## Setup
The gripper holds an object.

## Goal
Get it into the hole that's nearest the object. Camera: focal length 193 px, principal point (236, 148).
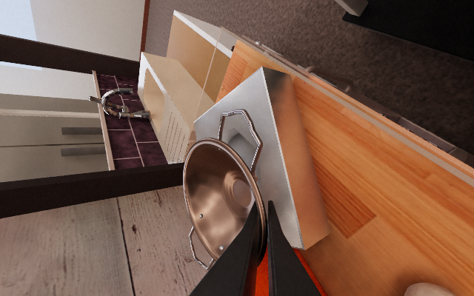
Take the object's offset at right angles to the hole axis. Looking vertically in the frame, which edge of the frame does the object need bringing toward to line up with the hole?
The top edge

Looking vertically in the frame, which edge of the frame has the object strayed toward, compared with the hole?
The bottom edge

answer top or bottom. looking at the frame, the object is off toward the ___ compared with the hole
bottom

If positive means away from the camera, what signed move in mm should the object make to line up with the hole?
+32 mm

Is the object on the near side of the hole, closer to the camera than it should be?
Yes

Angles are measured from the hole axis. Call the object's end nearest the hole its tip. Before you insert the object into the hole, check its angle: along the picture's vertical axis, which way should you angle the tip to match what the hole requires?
Down

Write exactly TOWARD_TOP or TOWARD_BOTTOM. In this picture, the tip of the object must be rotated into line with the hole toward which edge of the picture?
TOWARD_BOTTOM

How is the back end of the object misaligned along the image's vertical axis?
Tilted down
